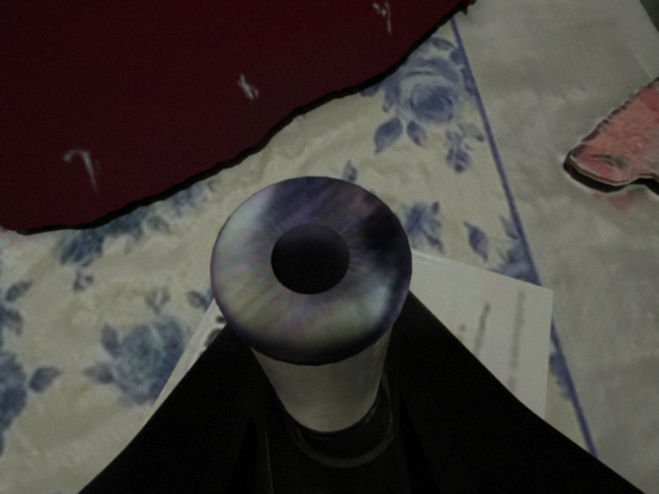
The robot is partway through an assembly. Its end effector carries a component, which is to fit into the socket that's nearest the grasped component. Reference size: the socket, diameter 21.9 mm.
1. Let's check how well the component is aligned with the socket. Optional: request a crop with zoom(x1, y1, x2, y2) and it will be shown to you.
zoom(210, 210, 490, 490)
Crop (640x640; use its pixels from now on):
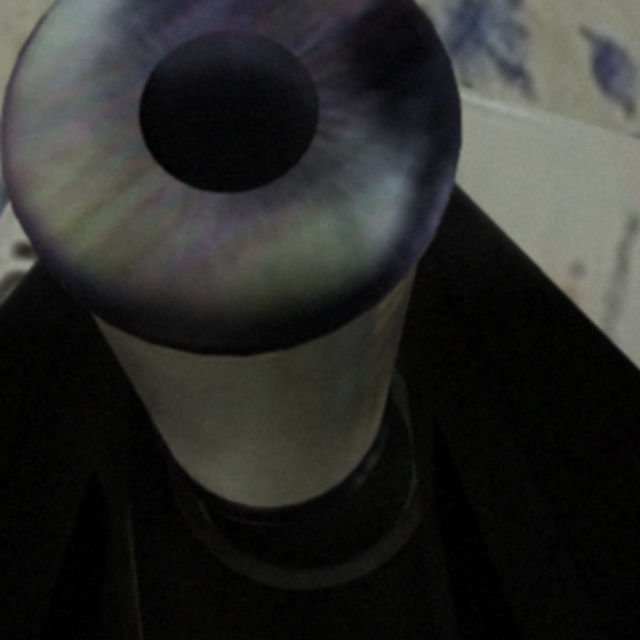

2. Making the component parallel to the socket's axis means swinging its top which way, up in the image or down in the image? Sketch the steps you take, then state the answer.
Bottom at (271, 401)
50 mm back along its center line: (239, 186)
If it were straight, that would be at (240, 227)
The difference has a component of 40.7 px up in the image
At about 18.86 px/mm, that's 40.7 / 18.86 = 2.2 mm
Its top leans asin(2.2 / 50) = 3° that way, so its bottom points down in the image
Answer: down

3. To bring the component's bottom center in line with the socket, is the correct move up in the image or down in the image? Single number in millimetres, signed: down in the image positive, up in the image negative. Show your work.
Bottom at (271, 401), socket at (302, 440)
Gap along the axis ≈ 7.8 mm
Pushed straight in, it lands at (274, 415)
Its miss has a component of 25.1 px up in the image
Scale that way ≈ 11.11 px/mm
Offset = 25.1 / 11.11 = 2.3 mm
Answer: +2.3

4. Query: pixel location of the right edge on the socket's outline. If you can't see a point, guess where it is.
(422, 440)

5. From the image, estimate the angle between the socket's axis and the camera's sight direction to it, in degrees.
8 degrees

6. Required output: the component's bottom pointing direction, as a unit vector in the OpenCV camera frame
[0.03, 0.45, 0.89]

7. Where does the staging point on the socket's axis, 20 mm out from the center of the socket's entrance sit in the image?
(300, 403)

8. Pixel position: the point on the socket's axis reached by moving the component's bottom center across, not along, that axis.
(301, 427)
